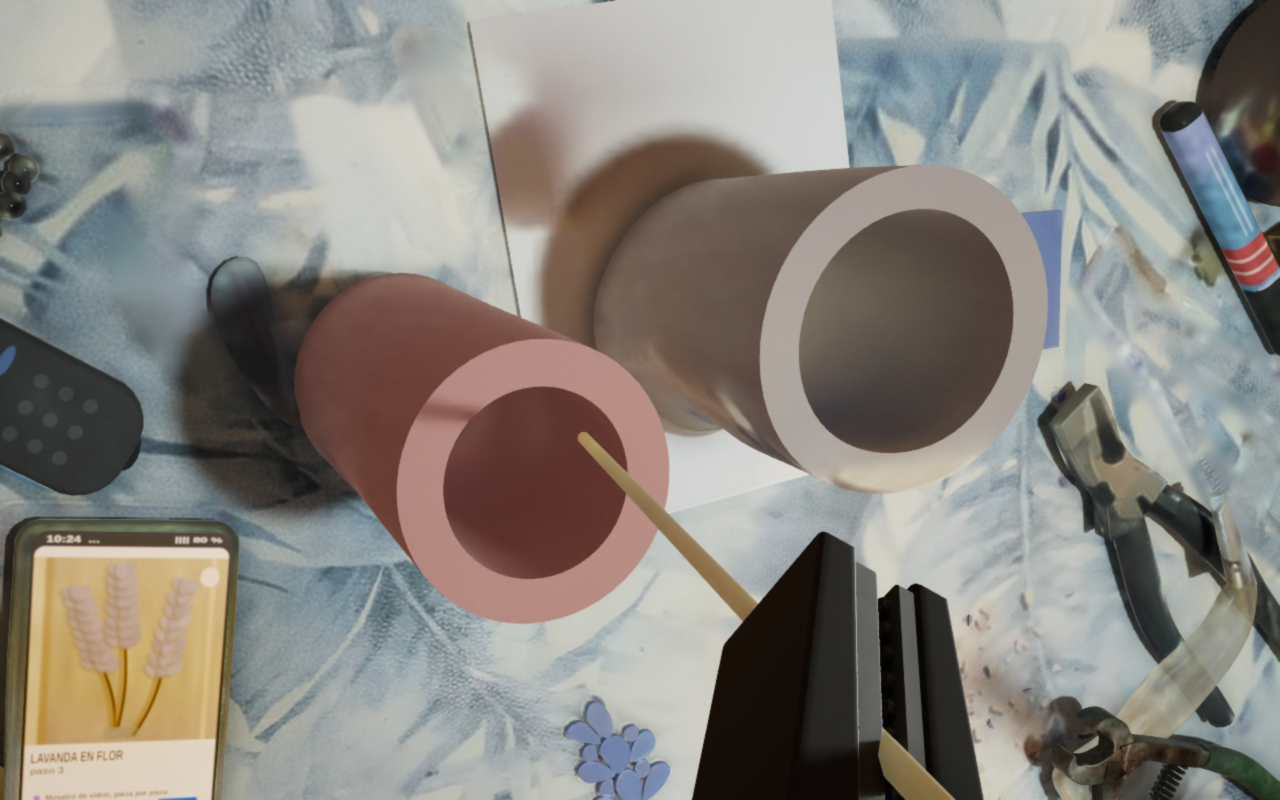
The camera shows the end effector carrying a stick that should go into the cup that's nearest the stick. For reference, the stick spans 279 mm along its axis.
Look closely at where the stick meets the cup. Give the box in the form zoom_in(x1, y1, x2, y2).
zoom_in(230, 100, 840, 710)
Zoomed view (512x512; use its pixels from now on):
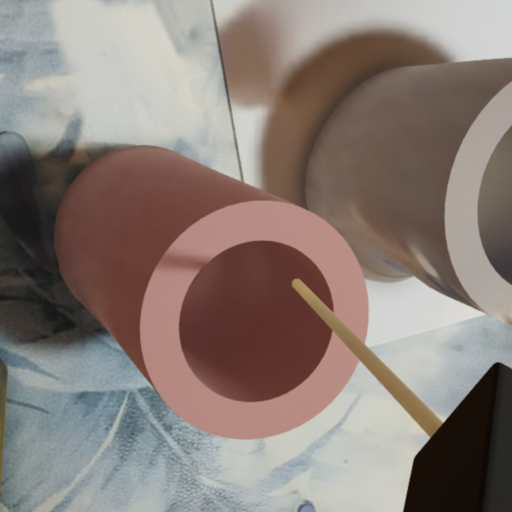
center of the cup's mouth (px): [258, 321]
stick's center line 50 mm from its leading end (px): [318, 306]
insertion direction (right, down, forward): [-0.35, -0.19, 0.91]
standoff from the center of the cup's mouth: 21.9 mm
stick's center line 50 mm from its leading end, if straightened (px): [355, 323]
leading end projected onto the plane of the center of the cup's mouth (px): [275, 268]
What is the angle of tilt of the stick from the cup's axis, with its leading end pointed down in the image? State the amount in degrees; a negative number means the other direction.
6
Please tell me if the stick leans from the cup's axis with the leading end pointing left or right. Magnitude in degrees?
right, 12 degrees
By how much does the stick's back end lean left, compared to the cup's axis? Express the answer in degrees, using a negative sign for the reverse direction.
12
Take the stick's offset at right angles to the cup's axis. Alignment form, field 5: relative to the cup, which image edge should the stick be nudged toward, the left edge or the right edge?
Left edge
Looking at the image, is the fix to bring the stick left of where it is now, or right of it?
The fix is to bring it left.
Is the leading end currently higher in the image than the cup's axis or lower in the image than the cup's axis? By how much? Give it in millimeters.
higher, 17.3 mm
